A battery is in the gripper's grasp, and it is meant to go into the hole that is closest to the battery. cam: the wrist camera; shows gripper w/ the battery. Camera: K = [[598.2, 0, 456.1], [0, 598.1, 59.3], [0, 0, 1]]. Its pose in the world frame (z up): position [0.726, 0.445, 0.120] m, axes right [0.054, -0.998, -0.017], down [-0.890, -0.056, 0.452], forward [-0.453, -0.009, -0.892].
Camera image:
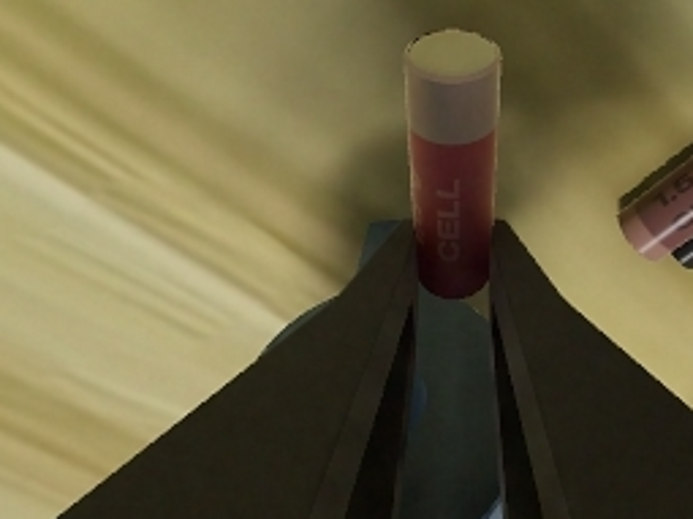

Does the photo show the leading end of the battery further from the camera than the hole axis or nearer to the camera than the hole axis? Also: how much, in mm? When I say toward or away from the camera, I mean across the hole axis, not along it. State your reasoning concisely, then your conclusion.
Leading end at [453, 272], hole at [381, 397]
Gap along the axis ≈ 18.8 mm
Pushed straight in, it lands at [454, 338]
Its miss has a component of 52.1 px further from the camera
Scale that way ≈ 4.59 px/mm
Offset = 52.1 / 4.59 = 11.4 mm
=> Further, 11.4 mm
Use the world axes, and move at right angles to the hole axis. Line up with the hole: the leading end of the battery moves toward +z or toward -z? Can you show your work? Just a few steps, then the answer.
Move to the right ≈ -14.8 mm, along [0.06, -0.99, -0.11]
Move further from the camera ≈ -11.4 mm, along [-0.01, 0.11, -0.99]
z: -14.8 × -0.11 + -11.4 × -0.99 = 12.9 mm
=> +z
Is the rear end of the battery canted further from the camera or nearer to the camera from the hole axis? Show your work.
If it were straight, the battery would be seen about 44° from end-on
It's seen about 37° from end-on
Its rear end leans 44 - 37 = 7° nearer to the camera, so its leading end points further from the camera
=> Nearer
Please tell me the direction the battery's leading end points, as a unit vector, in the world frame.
[-0.99, -0.05, -0.11]
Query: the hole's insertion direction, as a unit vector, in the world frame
[-1.00, -0.06, 0.00]
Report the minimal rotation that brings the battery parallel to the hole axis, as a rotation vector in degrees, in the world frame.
[0, 6, 0]
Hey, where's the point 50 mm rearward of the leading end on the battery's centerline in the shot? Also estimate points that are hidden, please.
[452, 54]
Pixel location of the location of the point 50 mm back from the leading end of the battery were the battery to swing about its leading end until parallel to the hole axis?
[452, 37]
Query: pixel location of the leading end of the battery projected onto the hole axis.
[374, 329]
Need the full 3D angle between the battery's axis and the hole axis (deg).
6°
